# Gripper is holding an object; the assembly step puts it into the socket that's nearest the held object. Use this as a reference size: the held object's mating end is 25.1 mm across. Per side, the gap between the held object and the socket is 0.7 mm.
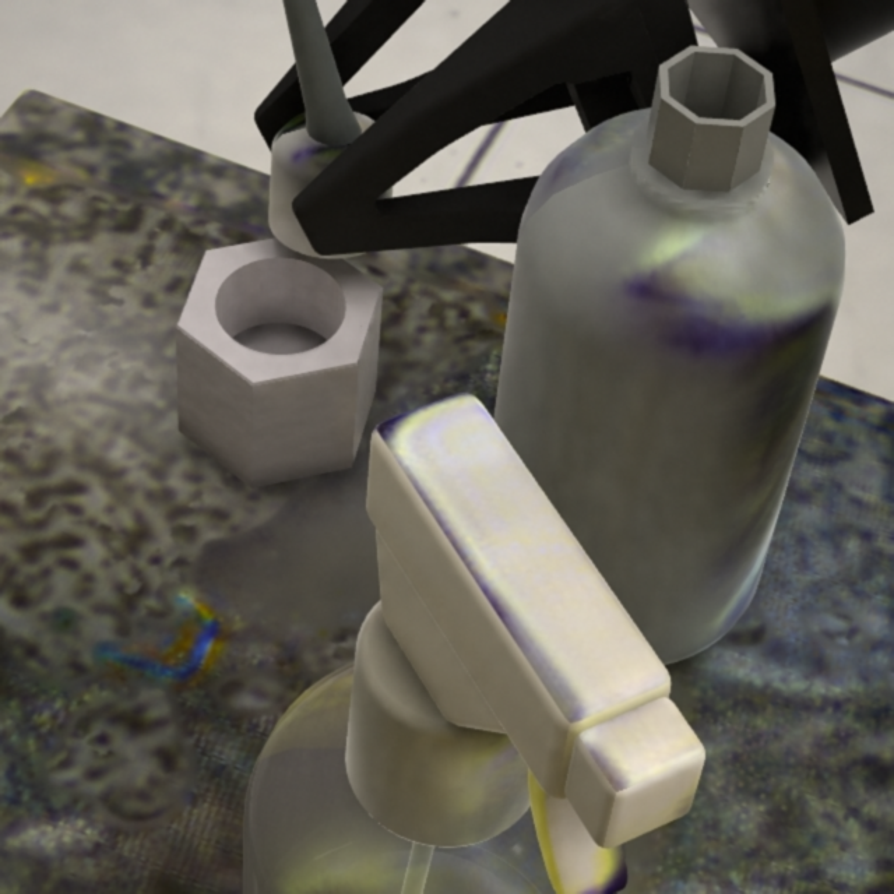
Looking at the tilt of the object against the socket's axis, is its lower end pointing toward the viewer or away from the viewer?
Toward
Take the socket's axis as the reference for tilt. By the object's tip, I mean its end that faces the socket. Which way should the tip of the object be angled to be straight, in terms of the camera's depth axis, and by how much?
Away from the camera, 9°
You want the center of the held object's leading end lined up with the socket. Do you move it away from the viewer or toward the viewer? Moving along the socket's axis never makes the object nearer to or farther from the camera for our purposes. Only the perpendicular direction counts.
Toward
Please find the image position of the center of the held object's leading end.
(329, 221)
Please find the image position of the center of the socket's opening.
(280, 305)
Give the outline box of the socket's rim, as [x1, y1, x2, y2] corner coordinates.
[214, 257, 345, 354]
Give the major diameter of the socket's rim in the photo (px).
131 px
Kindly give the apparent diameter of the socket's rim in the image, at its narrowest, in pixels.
96 px
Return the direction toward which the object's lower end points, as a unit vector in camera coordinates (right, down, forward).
[-0.09, 0.74, 0.66]
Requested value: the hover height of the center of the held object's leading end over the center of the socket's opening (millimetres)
3.3 mm
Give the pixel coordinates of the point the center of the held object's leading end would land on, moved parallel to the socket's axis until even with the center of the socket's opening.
(328, 232)
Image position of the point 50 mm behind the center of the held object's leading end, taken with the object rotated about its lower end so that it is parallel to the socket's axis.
(337, 38)
